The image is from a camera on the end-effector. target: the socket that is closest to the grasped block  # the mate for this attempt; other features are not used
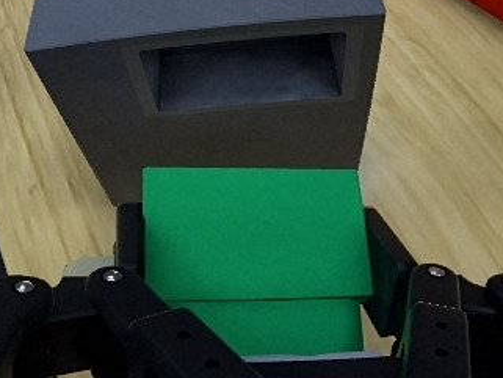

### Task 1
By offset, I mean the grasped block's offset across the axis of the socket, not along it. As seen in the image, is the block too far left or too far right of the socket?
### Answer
Too far left
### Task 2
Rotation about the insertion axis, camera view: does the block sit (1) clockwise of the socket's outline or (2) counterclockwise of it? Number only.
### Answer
1
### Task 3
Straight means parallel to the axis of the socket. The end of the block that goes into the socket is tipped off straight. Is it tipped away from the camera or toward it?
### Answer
toward
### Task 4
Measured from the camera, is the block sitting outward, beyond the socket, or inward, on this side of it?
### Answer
Outward
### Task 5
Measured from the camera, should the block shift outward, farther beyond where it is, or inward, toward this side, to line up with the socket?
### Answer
Inward
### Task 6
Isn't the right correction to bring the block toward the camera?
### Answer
Yes
